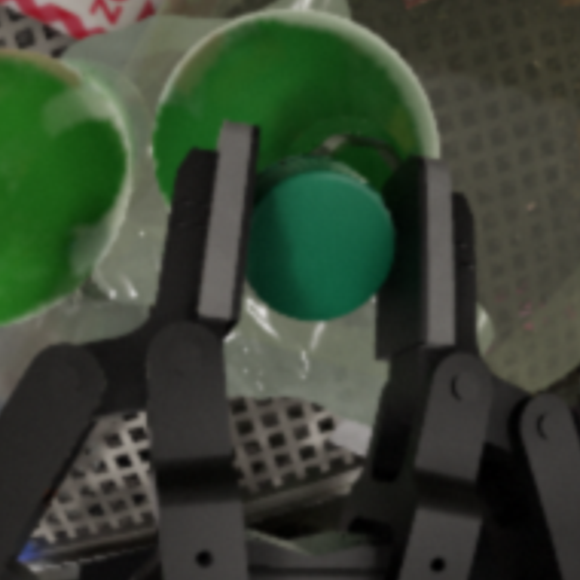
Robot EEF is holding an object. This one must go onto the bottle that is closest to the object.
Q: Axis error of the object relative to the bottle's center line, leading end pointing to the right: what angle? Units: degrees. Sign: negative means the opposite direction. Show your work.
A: Leading end at (306, 227)
10 mm back along its center line: (314, 240)
If it were straight, that would be at (315, 239)
The difference has a component of 0.8 px to the left
At about 4.97 px/mm, that's 0.8 / 4.97 = 0.2 mm
Its tail end leans asin(0.2 / 10) = 1° that way, so its leading end points to the right
So: 1
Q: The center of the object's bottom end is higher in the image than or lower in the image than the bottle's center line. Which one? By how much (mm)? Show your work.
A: Leading end at (306, 227), bottle at (361, 195)
Gap along the axis ≈ 4.9 mm
Pushed straight on, it lands at (302, 222)
Its miss has a component of 26.5 px toward the bottom of the picture
Scale that way ≈ 4.47 px/mm
Offset = 26.5 / 4.47 = 5.9 mm
So: lower, 5.9 mm
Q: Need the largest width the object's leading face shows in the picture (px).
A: 148 px
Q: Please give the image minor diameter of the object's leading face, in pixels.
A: 140 px
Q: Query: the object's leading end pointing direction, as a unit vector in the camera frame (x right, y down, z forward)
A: [-0.07, -0.26, 0.96]
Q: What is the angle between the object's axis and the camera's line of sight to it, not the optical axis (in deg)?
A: 18°
